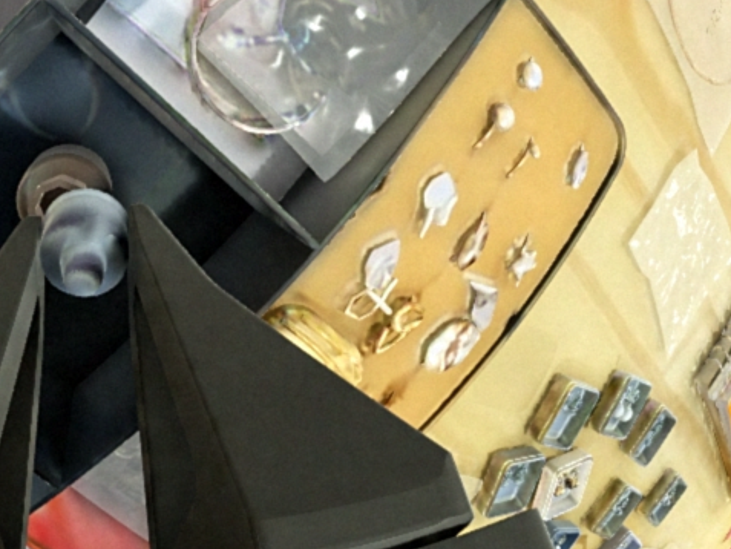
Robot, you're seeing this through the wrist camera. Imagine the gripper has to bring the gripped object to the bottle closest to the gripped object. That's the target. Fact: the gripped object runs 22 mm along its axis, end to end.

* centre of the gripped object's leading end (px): (86, 230)
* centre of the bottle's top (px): (59, 211)
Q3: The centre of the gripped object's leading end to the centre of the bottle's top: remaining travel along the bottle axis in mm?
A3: Unclear when looking along the axis: about 0 to 9 mm. A side view would settle it.
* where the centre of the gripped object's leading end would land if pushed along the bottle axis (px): (87, 224)
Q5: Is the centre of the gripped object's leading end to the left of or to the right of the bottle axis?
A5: right
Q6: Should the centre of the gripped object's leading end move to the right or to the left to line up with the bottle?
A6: left
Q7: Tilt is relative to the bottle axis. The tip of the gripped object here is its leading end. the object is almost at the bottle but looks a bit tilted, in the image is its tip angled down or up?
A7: its tip is angled up.
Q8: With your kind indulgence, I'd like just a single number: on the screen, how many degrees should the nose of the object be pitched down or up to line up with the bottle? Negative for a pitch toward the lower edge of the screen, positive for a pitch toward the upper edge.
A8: -10°
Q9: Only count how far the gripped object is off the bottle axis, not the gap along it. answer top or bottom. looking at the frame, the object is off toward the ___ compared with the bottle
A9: bottom
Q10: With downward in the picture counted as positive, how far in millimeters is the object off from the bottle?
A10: +2.6 mm
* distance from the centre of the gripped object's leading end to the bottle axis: 6.2 mm
